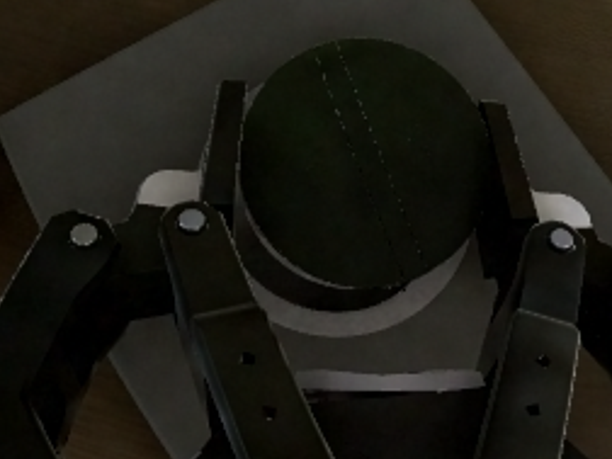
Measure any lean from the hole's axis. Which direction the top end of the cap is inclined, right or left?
It is inclined to the right.

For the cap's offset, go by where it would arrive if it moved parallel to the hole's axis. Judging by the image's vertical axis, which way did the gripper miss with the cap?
Up

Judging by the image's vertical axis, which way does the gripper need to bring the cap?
Down

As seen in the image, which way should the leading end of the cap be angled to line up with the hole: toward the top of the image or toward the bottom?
bottom

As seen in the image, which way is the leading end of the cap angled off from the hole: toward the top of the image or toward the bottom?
top

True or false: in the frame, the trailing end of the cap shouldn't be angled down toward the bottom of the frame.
True

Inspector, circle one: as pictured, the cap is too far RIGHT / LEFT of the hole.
Right

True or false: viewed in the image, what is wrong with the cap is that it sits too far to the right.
True
